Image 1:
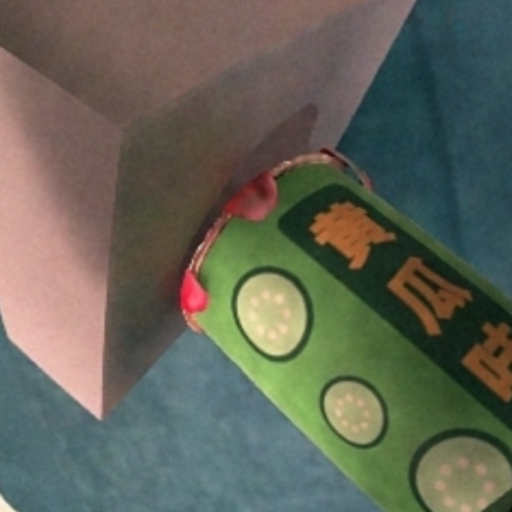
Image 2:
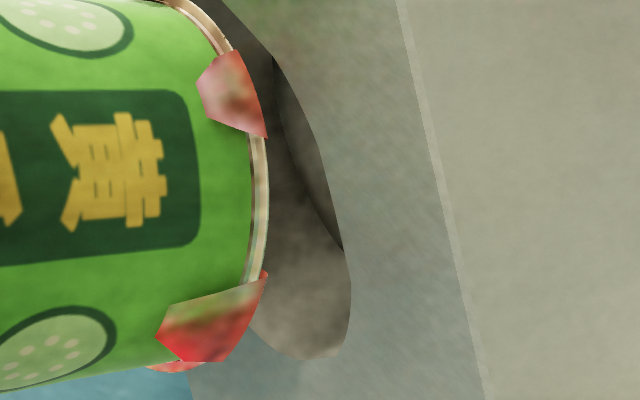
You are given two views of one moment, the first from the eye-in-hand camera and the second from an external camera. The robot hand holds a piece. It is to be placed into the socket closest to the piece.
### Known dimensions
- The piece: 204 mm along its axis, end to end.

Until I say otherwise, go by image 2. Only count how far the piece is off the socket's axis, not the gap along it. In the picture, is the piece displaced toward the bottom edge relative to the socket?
No

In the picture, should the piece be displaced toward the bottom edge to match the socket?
Yes

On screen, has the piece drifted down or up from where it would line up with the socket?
Up

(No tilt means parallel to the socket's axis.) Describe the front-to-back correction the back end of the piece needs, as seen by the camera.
Leaning away from the camera

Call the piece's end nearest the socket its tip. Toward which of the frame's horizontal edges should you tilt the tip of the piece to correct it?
Toward the top edge

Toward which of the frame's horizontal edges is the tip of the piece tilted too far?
Toward the bottom edge

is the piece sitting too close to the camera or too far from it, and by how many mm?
too far from the camera, 5.8 mm

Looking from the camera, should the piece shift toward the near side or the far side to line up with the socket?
Near side

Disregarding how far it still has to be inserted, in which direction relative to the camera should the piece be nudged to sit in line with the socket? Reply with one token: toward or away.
toward
